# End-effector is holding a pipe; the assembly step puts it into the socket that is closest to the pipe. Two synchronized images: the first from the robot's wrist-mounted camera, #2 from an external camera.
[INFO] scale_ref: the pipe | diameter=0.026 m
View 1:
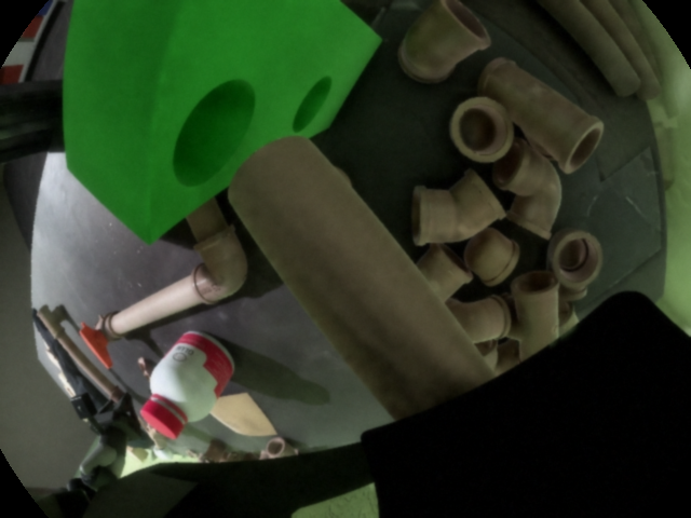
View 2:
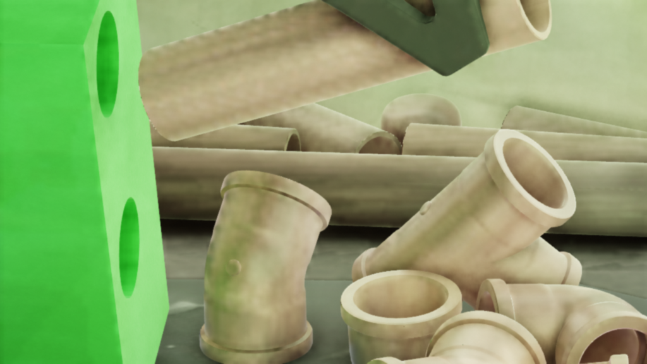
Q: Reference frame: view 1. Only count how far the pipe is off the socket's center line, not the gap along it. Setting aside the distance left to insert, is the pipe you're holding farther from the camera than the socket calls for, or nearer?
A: Farther
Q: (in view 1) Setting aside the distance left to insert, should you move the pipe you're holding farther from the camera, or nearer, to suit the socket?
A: Nearer
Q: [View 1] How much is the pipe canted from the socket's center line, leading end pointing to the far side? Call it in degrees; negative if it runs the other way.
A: +16
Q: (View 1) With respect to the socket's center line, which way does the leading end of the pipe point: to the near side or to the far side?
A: Far side
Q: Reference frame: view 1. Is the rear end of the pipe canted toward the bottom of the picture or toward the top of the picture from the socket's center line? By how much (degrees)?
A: 17° down
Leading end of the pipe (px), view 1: [272, 174]
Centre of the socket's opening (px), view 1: [217, 134]
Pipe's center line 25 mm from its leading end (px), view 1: [330, 249]
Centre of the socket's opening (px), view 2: [107, 64]
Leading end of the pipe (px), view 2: [163, 94]
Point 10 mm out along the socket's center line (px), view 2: [143, 65]
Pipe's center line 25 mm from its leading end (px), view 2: [242, 72]
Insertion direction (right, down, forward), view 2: [-0.99, -0.02, 0.12]
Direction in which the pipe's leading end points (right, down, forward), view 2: [-0.88, 0.23, 0.41]
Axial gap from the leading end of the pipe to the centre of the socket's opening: 0.0157 m
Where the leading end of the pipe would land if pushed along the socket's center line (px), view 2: [106, 93]
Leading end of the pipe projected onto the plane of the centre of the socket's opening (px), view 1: [226, 146]
